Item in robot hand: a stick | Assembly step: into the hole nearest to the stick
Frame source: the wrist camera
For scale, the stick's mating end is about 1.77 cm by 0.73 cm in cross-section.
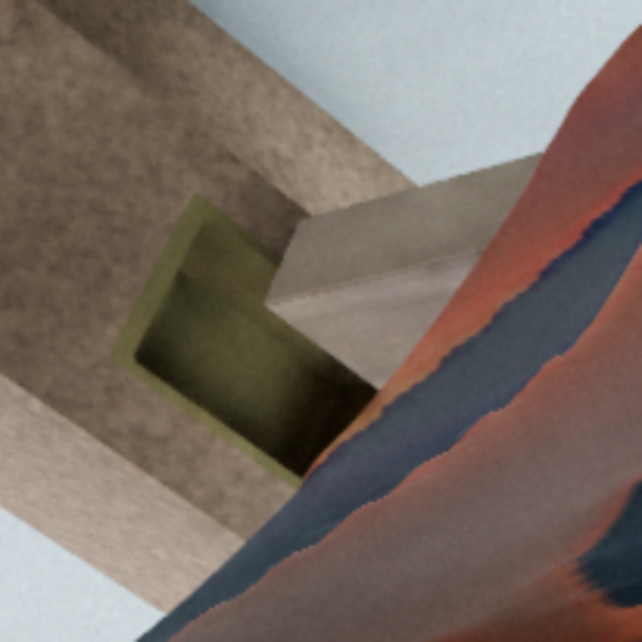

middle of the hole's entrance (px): [285, 370]
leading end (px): [369, 329]
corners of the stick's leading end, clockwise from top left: [298, 217], [471, 352], [437, 437], [260, 304]
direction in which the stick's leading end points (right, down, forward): [-0.63, 0.17, 0.76]
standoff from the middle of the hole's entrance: 4.1 mm
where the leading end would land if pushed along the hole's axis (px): [336, 332]
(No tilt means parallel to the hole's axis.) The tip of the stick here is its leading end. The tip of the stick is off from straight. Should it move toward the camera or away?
away
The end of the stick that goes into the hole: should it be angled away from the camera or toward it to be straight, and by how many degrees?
Away from the camera, 3°
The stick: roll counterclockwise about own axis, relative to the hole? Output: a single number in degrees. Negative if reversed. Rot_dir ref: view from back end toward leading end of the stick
0
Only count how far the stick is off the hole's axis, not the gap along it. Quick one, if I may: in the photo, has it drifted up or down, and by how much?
Up, 2.3 mm
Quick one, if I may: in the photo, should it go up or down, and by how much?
Down, 2.3 mm
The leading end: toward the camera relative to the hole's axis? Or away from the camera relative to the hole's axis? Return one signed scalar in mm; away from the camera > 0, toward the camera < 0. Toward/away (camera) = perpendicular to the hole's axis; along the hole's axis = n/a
4.7
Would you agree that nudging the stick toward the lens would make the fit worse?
No
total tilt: 5°
